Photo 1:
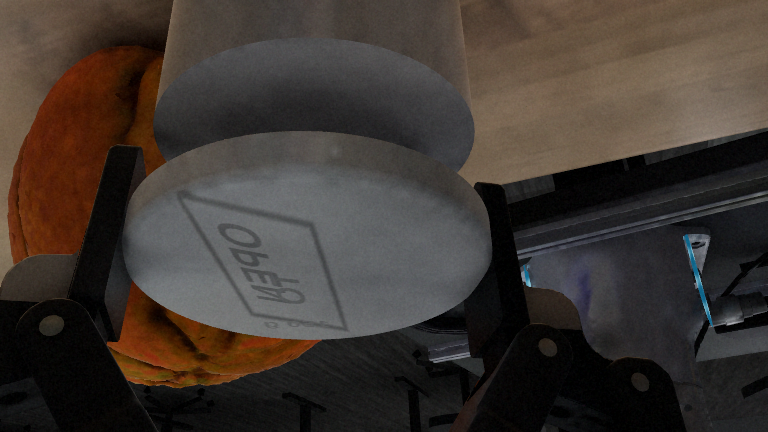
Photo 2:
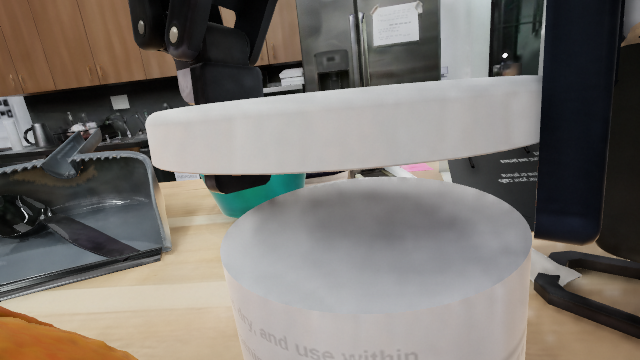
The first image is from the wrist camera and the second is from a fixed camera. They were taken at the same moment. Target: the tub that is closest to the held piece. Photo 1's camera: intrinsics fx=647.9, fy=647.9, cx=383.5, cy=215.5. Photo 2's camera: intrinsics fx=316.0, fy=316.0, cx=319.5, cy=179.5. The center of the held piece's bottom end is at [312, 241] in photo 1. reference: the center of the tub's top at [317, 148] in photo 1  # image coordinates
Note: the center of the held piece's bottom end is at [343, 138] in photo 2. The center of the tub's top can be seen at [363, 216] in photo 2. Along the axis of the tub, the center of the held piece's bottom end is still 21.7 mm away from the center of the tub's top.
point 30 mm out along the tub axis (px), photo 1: [316, 265]
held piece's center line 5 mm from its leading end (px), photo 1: [312, 261]
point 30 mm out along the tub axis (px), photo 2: [353, 99]
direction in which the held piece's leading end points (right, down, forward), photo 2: [0.09, 0.97, 0.22]
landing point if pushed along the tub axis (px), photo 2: [351, 224]
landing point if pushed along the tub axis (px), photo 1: [314, 160]
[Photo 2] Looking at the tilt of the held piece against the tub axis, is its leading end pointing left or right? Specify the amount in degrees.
1° left
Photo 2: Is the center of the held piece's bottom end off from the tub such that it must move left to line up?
no
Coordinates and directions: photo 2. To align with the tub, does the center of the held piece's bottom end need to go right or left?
right
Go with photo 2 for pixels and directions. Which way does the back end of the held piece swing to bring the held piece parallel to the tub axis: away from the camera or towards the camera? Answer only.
towards
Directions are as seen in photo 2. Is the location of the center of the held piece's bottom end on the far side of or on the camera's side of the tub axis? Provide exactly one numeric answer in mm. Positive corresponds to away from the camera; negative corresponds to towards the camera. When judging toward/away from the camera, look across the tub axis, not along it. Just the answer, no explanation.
-4.4
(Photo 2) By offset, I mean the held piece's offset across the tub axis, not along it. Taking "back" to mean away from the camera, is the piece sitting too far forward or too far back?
too far forward
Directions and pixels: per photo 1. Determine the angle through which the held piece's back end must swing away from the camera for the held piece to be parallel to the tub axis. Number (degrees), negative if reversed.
4
